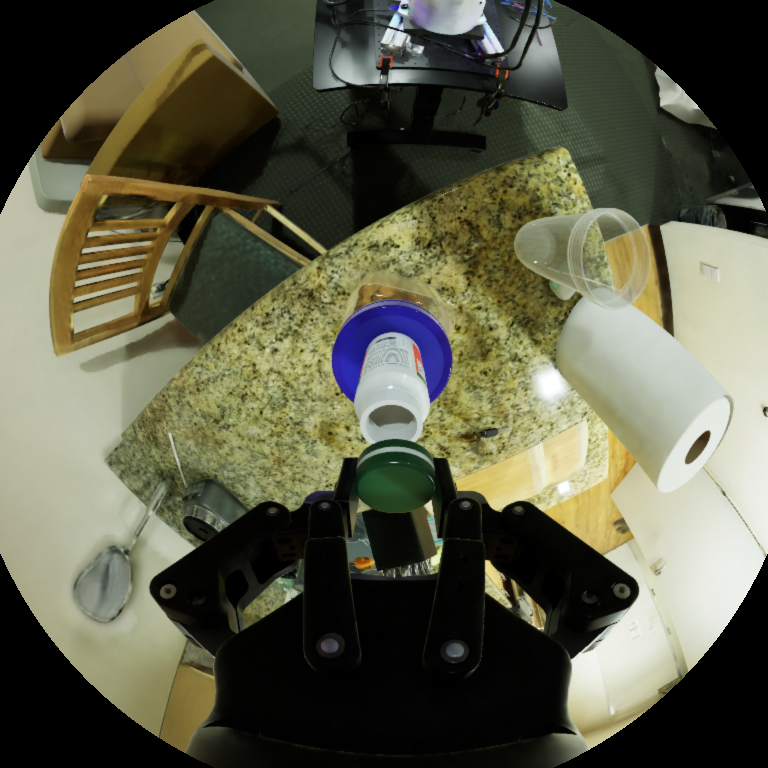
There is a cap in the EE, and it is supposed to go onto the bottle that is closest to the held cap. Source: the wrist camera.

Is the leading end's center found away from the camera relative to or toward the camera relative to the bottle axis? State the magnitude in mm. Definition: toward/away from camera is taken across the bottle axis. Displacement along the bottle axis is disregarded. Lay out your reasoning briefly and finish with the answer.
Leading end at [395, 467], bottle at [391, 426]
Gap along the axis ≈ 35.6 mm
Pushed straight on, it lands at [395, 425]
Its miss has a component of 1.2 px toward the camera
Scale that way ≈ 1.35 px/mm
Offset = 1.2 / 1.35 = 0.9 mm
=> Toward, 0.9 mm
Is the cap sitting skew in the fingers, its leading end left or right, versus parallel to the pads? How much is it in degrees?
0°
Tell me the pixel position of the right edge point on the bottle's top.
[423, 426]
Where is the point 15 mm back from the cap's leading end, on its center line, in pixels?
[395, 491]
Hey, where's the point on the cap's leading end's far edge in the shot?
[395, 491]
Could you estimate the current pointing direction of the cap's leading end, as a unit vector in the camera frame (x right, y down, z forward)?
[0.05, -0.50, 0.87]
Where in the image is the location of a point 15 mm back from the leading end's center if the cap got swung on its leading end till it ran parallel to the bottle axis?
[395, 490]
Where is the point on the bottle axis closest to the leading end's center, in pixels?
[390, 469]
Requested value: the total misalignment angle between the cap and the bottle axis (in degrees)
2°
